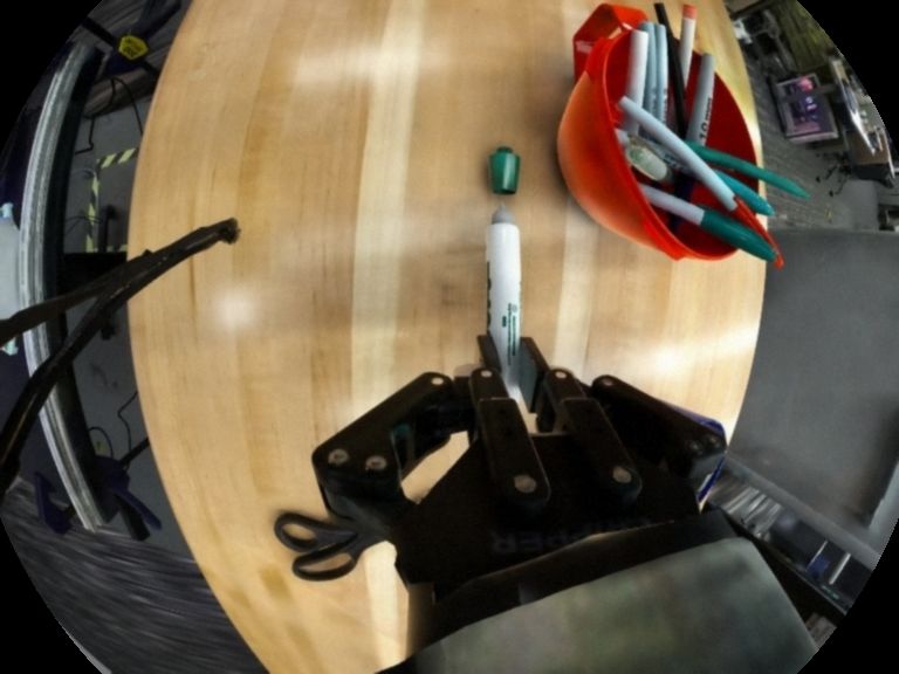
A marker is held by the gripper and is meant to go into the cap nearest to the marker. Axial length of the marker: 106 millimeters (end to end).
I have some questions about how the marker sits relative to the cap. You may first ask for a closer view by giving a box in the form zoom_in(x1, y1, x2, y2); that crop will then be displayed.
zoom_in(440, 170, 570, 300)
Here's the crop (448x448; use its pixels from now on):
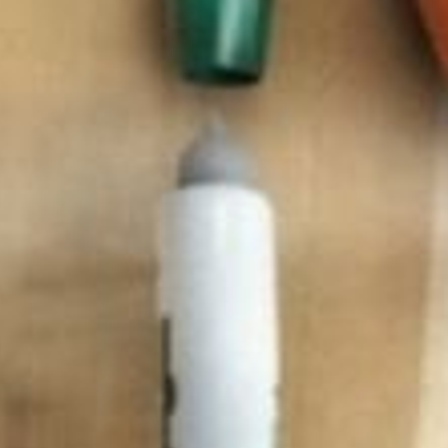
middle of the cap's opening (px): (219, 77)
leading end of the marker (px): (213, 114)
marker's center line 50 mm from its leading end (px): (219, 424)
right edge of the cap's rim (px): (260, 79)
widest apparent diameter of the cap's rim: 82 px
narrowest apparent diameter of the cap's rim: 18 px
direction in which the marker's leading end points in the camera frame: [0.02, -1.00, 0.04]
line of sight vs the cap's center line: 77 degrees
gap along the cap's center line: 10 mm
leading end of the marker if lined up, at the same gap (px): (218, 131)
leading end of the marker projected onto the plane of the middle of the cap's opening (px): (214, 56)
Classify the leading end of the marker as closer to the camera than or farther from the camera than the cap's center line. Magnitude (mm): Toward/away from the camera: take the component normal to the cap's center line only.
Unclear from this view: somewhere between 24 mm closer and 11 mm closer. A closer look or another angle would help.
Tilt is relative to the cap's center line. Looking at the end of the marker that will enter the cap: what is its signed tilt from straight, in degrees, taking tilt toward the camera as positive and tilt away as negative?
-14°
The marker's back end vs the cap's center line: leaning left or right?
right
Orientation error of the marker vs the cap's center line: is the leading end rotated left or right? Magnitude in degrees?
left, 3 degrees
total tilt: 14 degrees
